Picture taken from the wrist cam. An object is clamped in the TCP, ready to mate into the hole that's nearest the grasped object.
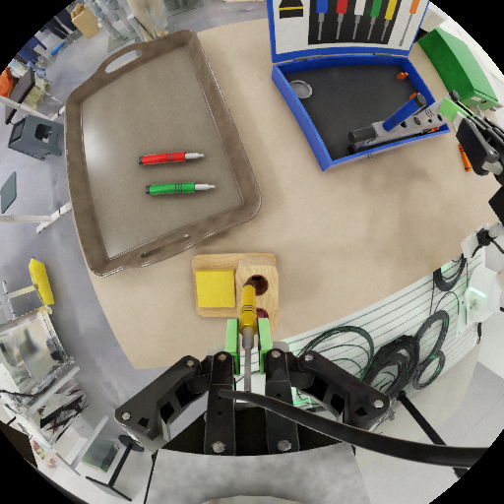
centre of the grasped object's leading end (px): (248, 287)
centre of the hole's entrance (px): (257, 285)
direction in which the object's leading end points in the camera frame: [-0.01, -0.27, 0.96]
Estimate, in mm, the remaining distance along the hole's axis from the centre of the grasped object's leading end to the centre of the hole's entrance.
Unclear from this far: roughly 0 to 18 mm. A closer look would help.
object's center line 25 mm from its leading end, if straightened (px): (248, 295)
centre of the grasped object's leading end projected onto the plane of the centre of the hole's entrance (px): (248, 285)
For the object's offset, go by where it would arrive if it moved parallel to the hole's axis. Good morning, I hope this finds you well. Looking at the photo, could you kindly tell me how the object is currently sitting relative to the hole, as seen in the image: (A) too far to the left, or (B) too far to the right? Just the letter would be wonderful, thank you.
A
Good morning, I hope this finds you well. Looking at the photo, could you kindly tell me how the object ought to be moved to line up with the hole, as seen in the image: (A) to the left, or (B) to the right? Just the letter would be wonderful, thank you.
B
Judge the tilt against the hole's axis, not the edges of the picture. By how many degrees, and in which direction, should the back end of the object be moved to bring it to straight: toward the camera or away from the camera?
9°, toward the camera
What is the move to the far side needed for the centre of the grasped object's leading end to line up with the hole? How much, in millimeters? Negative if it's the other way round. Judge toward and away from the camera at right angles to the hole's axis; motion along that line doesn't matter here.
0.4
